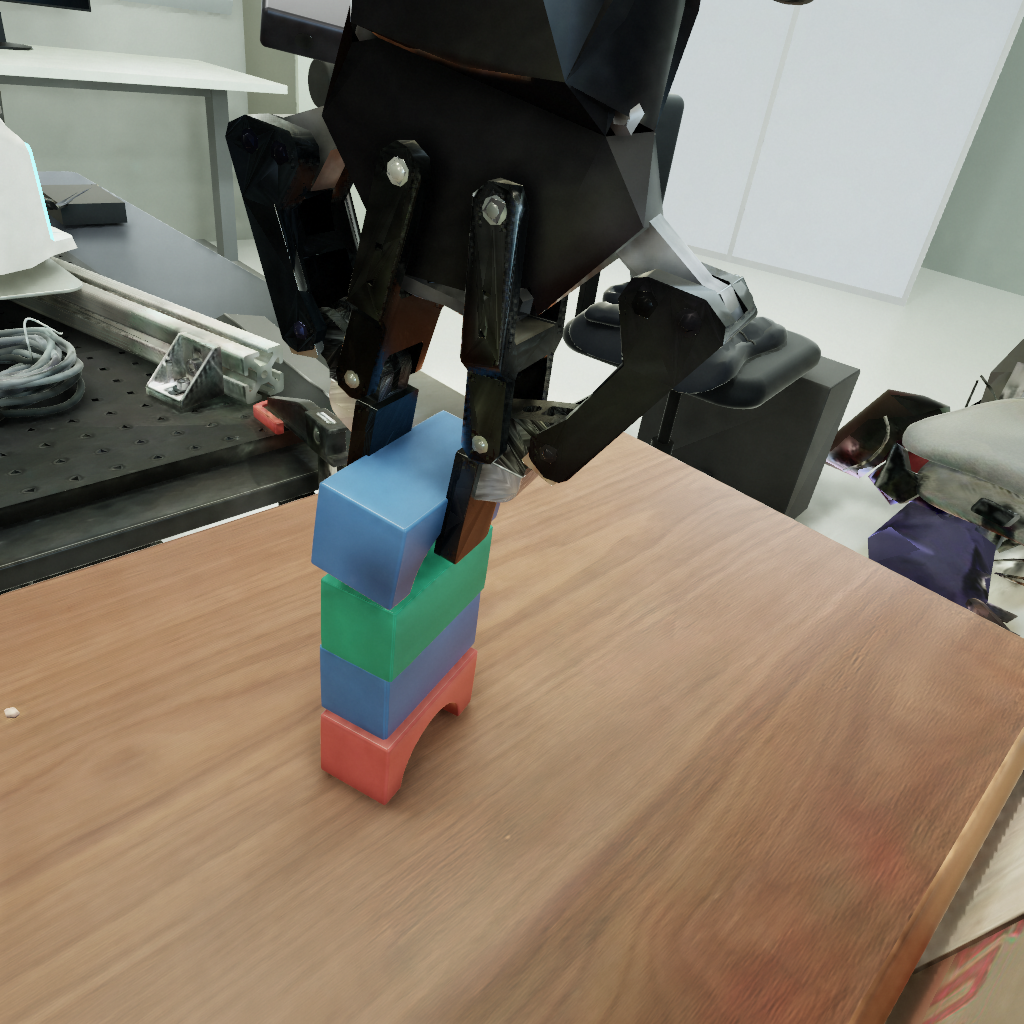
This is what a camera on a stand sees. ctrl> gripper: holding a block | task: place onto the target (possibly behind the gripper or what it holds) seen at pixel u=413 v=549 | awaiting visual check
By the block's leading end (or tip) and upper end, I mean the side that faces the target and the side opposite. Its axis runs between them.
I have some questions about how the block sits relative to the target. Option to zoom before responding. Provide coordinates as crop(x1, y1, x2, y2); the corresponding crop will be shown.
crop(270, 440, 590, 760)
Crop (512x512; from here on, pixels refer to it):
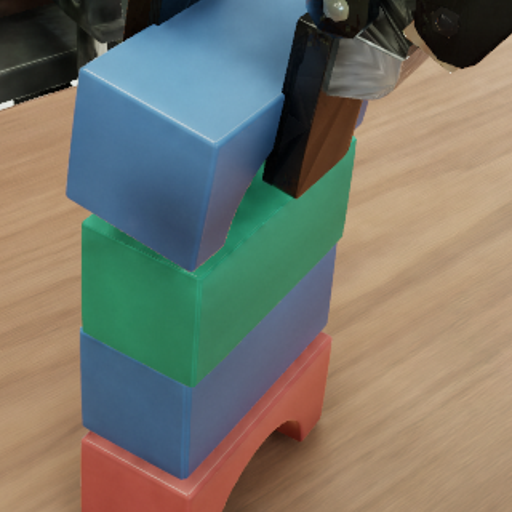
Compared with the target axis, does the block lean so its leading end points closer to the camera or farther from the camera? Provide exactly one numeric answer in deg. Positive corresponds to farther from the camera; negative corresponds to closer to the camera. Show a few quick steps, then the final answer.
If it were straight, the block would be seen about 55° from end-on
It's seen about 51° from end-on
Its upper end leans 55 - 51 = 4° closer to the camera, so its leading end points farther from the camera
=> 4
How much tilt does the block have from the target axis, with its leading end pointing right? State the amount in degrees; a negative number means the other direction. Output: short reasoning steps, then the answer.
Leading end at (225, 158)
20 mm back along its center line: (241, 77)
If it were straight, that would be at (230, 71)
The difference has a component of 10.5 px right
At about 5.39 px/mm, that's 10.5 / 5.39 = 1.9 mm
Its upper end leans asin(1.9 / 20) = 5° that way, so its leading end points left
=> -5
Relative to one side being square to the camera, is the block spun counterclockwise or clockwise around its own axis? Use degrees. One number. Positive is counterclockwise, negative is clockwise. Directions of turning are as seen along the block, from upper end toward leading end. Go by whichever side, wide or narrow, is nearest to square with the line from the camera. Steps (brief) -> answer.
Across its leading end, its midline runs from (166, 125) to (285, 193)
Square to the camera, that would run from (151, 144) to (297, 172)
So it's rolled about 29° clockwise
=> -29
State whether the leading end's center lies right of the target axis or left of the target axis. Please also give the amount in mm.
1.1 mm left
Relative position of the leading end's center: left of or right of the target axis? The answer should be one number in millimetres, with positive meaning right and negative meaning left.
-1.1
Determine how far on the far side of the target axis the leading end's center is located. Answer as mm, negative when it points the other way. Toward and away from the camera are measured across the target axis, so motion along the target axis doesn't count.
-6.7
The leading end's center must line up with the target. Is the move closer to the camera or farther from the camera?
Farther
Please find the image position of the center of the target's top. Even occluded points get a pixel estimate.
(229, 175)
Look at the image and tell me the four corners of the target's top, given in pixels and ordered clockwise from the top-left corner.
(76, 221), (251, 92), (360, 136), (201, 280)
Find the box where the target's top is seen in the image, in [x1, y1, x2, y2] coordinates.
[76, 92, 360, 280]
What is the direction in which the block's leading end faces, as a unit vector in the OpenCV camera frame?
[-0.23, 0.78, 0.58]
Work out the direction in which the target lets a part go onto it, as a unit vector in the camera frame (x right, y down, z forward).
[-0.13, 0.84, 0.53]
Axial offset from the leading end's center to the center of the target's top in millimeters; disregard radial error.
8.9 mm
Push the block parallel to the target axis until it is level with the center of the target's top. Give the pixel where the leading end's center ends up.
(222, 195)
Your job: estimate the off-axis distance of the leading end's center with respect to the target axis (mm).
6.8
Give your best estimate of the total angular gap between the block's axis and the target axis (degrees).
7
